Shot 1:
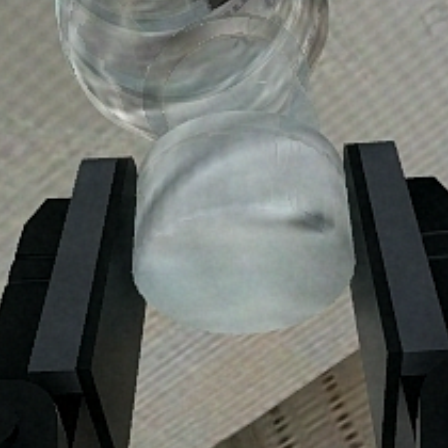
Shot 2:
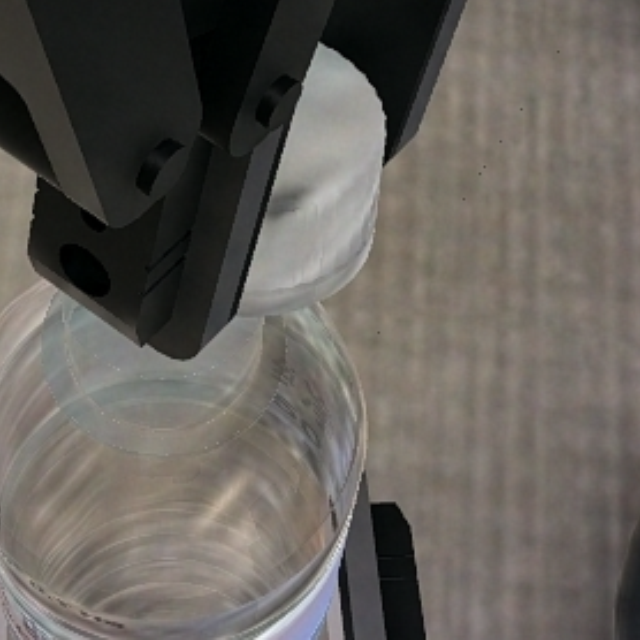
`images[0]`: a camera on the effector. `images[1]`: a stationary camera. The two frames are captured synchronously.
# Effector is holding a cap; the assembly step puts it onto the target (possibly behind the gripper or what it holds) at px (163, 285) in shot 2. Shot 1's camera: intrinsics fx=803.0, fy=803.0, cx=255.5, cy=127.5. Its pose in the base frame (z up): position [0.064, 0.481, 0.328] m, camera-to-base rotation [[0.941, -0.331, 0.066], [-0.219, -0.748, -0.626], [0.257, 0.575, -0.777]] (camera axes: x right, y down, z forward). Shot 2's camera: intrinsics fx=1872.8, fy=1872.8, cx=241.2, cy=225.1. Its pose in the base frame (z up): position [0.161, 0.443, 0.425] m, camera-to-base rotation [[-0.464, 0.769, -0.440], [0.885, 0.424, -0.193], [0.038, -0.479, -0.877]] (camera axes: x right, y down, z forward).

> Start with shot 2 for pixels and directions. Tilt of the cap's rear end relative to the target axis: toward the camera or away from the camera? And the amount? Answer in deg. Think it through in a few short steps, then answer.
If it were straight, the cap would be seen about 29° from end-on
It's seen about 44° from end-on
Its rear end leans 44 - 29 = 15° away from the camera, so its leading end points toward the camera
=> away, 15 deg

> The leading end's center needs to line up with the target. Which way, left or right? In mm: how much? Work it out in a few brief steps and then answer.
Leading end at [238, 215], target at [163, 285]
Gap along the axis ≈ 17.2 mm
Pushed straight on, it lands at [233, 284]
Its miss has a component of 69.8 px right
Scale that way ≈ 8.28 px/mm
Offset = 69.8 / 8.28 = 8.4 mm
=> left, 8.4 mm
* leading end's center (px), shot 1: [241, 185]
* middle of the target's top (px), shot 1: [250, 143]
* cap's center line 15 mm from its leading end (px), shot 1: [245, 270]
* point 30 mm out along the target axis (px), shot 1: [303, 269]
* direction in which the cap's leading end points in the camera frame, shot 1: [-0.05, -0.72, 0.70]
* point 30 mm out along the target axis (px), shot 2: [164, 158]
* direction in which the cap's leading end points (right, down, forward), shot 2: [-0.05, 0.69, 0.72]
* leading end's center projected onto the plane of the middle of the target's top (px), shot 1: [216, 118]
